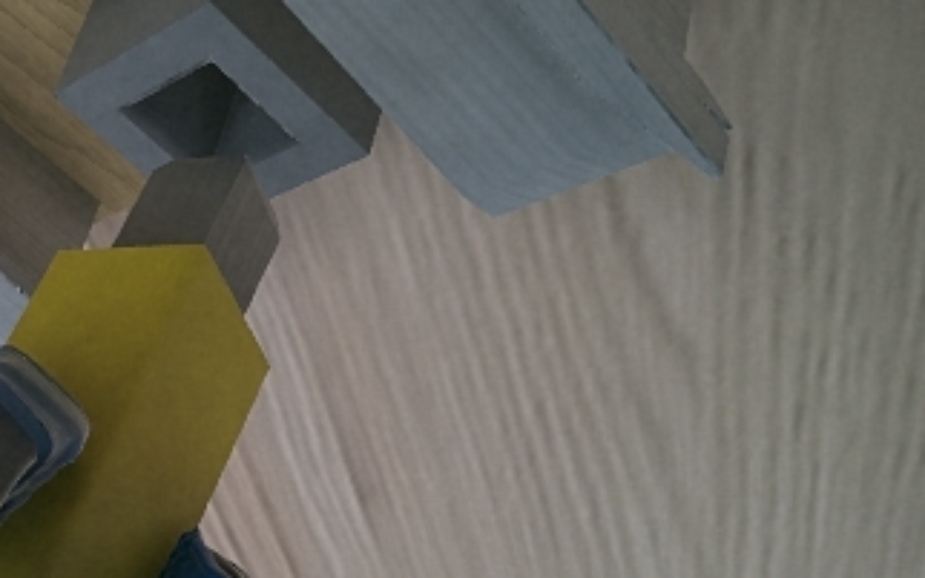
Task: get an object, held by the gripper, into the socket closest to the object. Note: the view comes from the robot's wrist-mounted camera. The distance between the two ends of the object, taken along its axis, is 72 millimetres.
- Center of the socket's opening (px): [207, 125]
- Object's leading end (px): [225, 187]
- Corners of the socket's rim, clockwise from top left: [122, 109], [208, 62], [294, 142], [206, 183]
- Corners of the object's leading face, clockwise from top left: [167, 155], [249, 148], [283, 219], [203, 223]
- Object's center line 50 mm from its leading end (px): [49, 533]
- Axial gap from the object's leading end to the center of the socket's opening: 10.5 mm
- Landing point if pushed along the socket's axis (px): [247, 120]
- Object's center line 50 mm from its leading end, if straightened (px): [100, 561]
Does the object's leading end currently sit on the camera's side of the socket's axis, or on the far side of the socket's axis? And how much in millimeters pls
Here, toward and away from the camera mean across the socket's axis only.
Camera's side, 3.1 mm
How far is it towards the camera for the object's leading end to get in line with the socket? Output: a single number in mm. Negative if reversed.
-3.1
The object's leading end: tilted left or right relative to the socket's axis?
Right
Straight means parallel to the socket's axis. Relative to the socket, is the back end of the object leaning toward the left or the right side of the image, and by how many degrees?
Toward the left side, 7 degrees
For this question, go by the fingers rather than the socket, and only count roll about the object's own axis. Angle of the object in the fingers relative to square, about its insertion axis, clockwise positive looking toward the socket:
+22°
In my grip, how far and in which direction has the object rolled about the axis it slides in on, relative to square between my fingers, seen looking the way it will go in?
22° clockwise
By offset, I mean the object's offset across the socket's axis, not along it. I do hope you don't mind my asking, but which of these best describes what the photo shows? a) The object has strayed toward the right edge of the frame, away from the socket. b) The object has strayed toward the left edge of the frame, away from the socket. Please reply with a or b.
a
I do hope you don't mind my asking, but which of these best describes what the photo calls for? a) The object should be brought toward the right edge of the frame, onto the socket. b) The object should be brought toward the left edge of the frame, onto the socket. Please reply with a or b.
b
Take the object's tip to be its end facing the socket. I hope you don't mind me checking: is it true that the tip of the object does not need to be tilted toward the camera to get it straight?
No
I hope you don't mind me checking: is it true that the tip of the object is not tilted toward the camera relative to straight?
Yes
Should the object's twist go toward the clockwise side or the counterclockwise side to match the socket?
counterclockwise
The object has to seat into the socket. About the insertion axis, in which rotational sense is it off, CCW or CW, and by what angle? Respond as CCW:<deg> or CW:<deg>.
CW:19
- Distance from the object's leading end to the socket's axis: 5.4 mm
